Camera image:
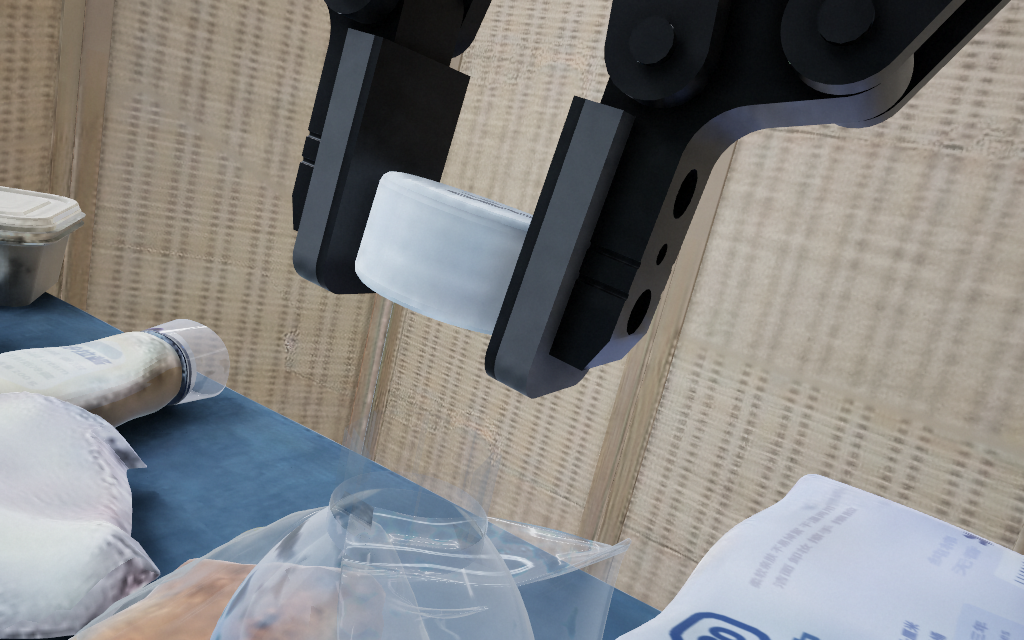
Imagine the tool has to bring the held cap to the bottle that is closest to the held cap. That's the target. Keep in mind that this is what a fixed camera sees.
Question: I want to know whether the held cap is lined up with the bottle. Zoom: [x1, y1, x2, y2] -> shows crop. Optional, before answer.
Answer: [200, 100, 640, 540]
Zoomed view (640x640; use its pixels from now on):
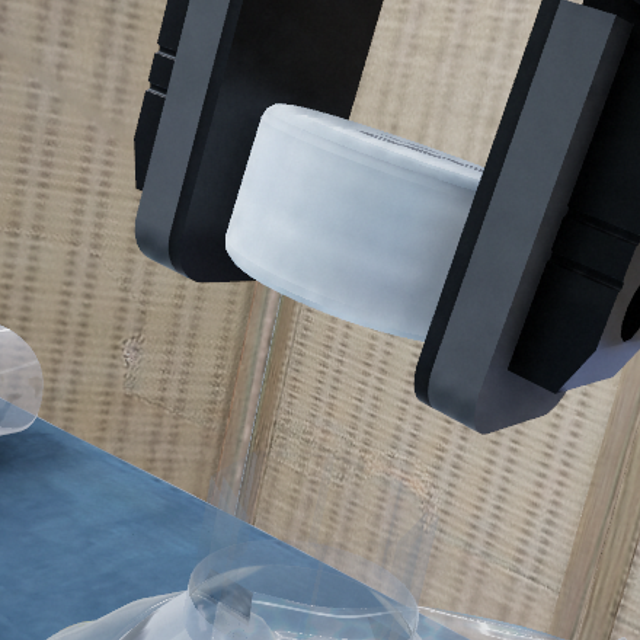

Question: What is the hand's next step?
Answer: Swing the held cap's tail end 6.8 degrees to the left, pivoting on its lower end. Then push it straight on.

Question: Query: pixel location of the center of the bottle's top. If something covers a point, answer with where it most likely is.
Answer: (326, 495)

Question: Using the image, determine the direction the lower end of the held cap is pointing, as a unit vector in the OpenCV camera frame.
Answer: [-0.33, 0.92, 0.20]

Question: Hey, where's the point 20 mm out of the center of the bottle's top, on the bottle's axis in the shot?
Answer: (361, 323)

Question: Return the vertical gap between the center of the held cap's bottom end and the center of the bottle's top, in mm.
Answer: 23.1

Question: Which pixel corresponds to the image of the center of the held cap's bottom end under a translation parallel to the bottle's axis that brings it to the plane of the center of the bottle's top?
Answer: (323, 495)

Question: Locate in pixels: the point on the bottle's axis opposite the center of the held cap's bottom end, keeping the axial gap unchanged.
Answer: (367, 295)

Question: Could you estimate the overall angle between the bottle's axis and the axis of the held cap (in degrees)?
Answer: 6.9
